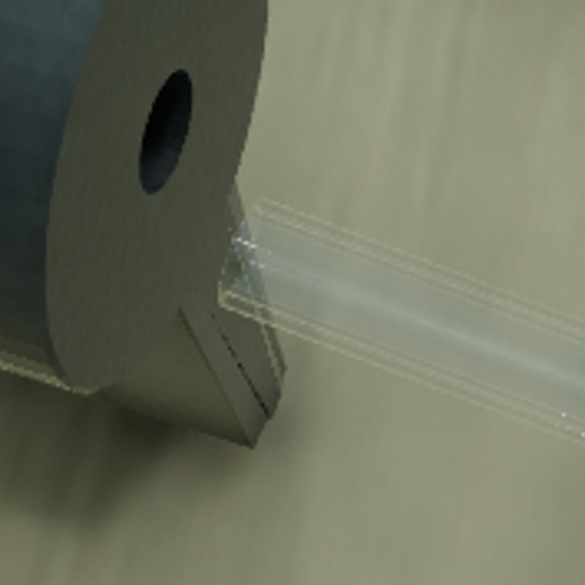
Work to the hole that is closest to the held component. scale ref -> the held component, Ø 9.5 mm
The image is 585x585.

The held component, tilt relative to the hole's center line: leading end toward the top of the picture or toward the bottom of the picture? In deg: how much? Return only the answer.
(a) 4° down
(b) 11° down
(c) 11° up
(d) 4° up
d
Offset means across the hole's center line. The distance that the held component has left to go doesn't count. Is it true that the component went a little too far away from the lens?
No
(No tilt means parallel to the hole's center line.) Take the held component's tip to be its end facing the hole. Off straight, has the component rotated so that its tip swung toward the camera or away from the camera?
Toward the camera
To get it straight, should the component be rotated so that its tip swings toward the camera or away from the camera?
Away from the camera
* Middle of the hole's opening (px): [166, 132]
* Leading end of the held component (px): [239, 250]
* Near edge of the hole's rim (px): [145, 124]
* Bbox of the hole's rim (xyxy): [139, 69, 192, 194]
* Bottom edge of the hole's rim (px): [148, 194]
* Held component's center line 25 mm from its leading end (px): [524, 360]
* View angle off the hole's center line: 71°
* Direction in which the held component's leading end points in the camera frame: [-0.93, -0.36, 0.04]
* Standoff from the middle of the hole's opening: 10.3 mm
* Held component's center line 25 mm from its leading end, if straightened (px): [528, 338]
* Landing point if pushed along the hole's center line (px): [123, 215]
